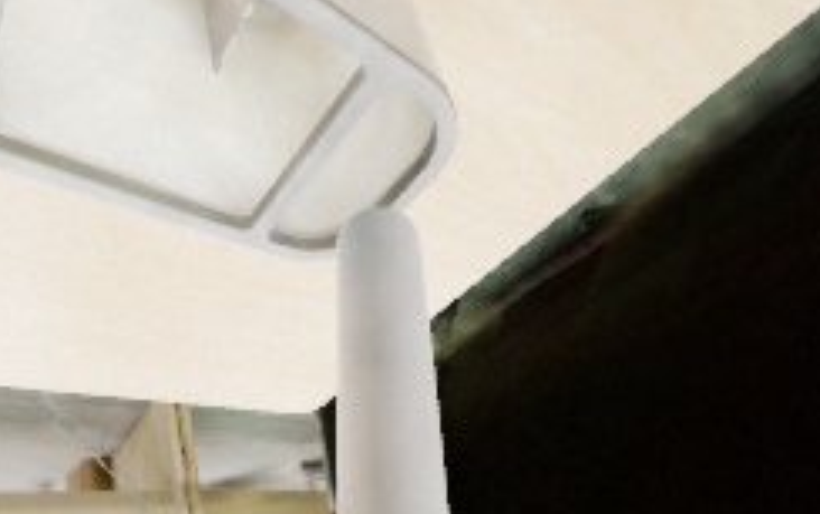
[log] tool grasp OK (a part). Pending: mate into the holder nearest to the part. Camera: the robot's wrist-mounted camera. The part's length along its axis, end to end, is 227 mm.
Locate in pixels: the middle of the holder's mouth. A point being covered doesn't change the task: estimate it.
(357, 188)

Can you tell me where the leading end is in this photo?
(378, 241)

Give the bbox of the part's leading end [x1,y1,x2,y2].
[337, 204, 419, 273]

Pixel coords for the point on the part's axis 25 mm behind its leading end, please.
(382, 302)

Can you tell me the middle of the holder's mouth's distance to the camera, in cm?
20.0 cm

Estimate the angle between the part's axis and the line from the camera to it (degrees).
39°

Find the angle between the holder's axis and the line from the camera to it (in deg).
48°

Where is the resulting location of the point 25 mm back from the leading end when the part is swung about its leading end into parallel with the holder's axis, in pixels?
(397, 314)

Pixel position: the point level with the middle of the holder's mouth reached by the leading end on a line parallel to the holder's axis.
(364, 184)

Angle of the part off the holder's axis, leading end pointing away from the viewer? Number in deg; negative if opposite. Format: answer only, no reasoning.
14

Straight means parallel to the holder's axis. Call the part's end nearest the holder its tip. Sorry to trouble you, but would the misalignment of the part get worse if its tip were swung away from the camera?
Yes

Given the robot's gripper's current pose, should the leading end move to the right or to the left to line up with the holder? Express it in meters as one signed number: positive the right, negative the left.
-0.0024

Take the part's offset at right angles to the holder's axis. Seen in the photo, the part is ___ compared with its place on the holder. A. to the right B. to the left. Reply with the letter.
A

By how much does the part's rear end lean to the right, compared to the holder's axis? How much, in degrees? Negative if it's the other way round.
-8
